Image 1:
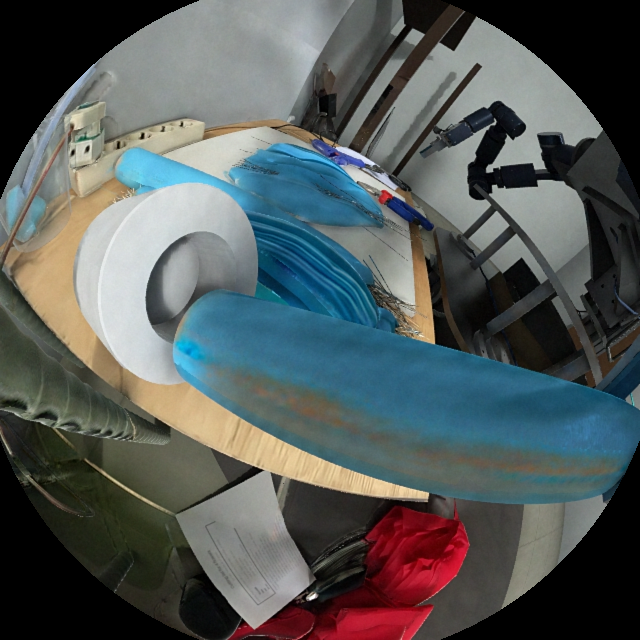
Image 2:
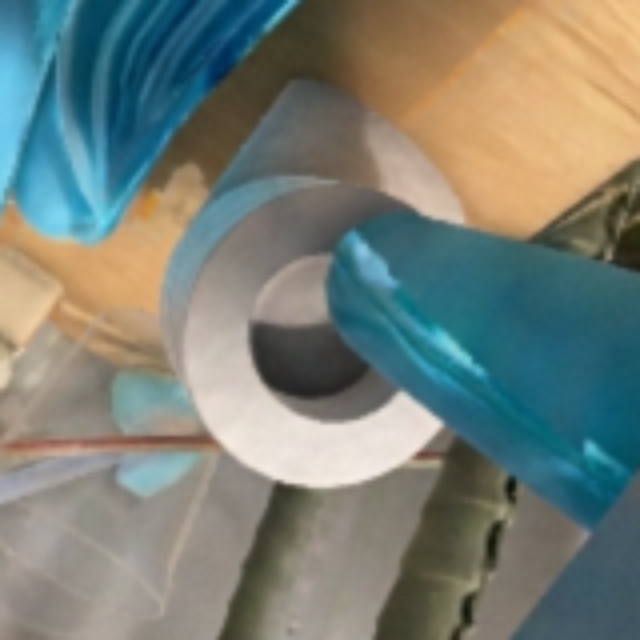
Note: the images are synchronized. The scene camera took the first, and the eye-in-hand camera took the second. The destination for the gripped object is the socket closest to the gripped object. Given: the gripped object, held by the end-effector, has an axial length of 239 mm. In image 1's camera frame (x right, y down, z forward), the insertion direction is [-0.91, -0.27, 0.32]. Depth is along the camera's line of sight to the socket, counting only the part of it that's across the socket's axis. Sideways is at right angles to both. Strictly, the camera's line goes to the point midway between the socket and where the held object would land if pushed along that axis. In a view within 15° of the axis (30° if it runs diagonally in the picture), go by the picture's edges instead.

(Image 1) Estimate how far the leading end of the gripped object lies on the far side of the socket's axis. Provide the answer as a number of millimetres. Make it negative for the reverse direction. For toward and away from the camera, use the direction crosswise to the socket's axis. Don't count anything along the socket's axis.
12.6

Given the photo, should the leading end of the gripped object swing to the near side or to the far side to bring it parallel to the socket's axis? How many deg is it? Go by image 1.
near side, 1°

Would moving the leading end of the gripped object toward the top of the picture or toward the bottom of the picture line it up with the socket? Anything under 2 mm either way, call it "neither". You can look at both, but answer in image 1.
up

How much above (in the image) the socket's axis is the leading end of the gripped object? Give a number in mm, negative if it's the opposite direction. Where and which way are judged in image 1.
-14.0

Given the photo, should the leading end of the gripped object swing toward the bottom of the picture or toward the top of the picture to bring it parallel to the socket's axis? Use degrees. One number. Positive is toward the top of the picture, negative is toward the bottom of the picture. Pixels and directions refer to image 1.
1

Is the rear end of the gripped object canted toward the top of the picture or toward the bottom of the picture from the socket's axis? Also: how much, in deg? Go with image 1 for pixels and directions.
up, 1°
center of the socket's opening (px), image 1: (197, 288)
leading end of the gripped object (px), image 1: (211, 337)
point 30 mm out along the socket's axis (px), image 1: (266, 310)
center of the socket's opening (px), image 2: (334, 339)
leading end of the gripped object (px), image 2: (401, 290)
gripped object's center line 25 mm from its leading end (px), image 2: (437, 309)
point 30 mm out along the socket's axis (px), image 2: (372, 366)
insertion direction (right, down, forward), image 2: [-0.48, -0.20, 0.86]
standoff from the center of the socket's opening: 3.0 mm
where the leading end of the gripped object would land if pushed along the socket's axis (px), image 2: (397, 289)
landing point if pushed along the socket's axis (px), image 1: (206, 334)
